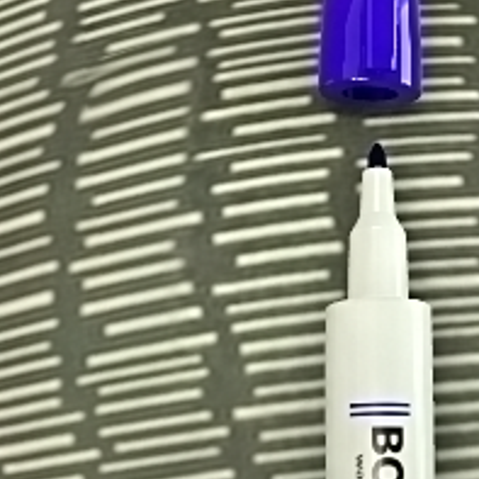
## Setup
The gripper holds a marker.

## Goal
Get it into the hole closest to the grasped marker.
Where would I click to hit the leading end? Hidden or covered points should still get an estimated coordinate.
(376, 142)
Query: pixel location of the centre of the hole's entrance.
(370, 93)
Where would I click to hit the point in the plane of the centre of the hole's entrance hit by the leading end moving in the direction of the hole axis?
(377, 87)
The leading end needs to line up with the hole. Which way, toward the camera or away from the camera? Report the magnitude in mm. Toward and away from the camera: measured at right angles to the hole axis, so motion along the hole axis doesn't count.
Away, 3.1 mm
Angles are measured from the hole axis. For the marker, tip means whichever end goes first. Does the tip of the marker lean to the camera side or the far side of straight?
It leans to the far side, by 13°.
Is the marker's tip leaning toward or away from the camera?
It's leaning away from the camera.
